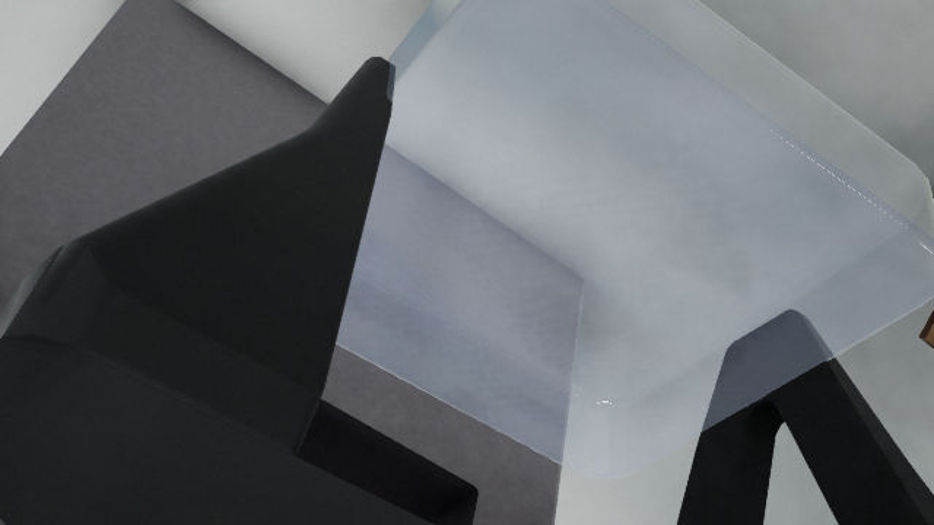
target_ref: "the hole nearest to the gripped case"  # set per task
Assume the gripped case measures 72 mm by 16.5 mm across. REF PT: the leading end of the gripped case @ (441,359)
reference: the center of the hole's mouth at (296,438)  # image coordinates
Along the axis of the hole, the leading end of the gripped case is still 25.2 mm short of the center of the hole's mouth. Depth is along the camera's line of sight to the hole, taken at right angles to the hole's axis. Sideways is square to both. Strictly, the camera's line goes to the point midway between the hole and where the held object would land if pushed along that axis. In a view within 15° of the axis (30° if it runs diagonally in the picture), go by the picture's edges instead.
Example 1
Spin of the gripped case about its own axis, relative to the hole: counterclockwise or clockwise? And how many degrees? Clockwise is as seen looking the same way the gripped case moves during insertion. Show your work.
Across its leading end, its midline runs from (269,264) to (594,444)
Matched to the hole, that would run from (270,262) to (594,447)
So it's rolled about 1° counterclockwise
Answer: counterclockwise, 1 deg

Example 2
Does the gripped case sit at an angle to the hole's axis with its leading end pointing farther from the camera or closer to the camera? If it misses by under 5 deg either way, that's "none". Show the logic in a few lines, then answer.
Leading end at (441,359)
50 mm back along its center line: (642,187)
If it were straight, that would be at (654,195)
The difference has a component of 4.1 px closer to the camera
At about 3.72 px/mm, that's 4.1 / 3.72 = 1.1 mm
Its back end leans asin(1.1 / 50) = 1° that way, so its leading end points farther from the camera
Answer: none

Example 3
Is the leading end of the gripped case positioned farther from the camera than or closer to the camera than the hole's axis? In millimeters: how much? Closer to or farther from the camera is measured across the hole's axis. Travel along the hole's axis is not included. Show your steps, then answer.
Leading end at (441,359), hole at (296,438)
Gap along the axis ≈ 25.2 mm
Pushed straight in, it lands at (362,420)
Its miss has a component of 63.2 px farther from the camera
Scale that way ≈ 4.53 px/mm
Offset = 63.2 / 4.53 = 14.0 mm
Answer: farther, 14.0 mm

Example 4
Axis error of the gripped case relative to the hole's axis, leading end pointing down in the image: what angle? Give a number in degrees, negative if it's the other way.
2

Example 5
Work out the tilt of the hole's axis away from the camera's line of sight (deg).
37 deg

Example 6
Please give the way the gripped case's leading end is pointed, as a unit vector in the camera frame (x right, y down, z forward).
[-0.55, 0.52, 0.65]

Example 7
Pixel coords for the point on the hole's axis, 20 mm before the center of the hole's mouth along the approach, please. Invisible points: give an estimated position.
(356,389)

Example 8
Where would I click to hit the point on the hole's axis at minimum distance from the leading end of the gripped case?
(373,375)
